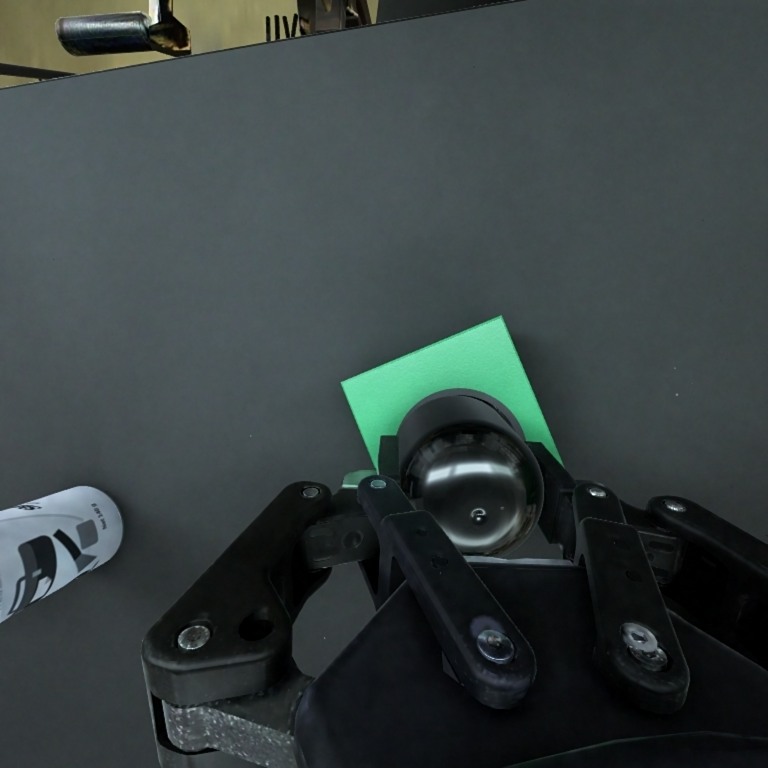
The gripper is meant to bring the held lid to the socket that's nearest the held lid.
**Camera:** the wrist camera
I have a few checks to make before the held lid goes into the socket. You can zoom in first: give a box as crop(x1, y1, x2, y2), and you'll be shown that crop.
crop(330, 380, 560, 610)
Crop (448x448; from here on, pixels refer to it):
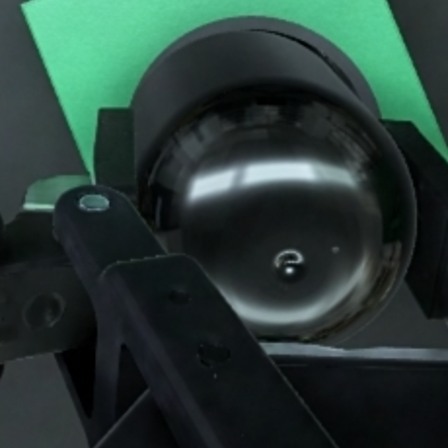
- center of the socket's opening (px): x=251, y=143
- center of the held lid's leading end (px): x=238, y=143
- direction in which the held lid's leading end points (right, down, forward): [0.01, -0.21, 0.98]
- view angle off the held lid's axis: 24°
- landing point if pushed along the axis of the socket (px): x=238, y=137
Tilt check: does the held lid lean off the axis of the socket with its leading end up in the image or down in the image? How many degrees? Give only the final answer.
10° up
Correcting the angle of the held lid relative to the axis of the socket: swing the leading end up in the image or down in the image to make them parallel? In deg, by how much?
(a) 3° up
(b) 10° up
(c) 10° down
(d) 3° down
c
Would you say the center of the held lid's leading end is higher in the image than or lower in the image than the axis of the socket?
higher
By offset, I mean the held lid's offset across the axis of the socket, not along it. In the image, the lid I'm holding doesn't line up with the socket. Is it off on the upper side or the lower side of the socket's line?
upper
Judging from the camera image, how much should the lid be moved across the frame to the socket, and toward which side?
3 mm toward the right
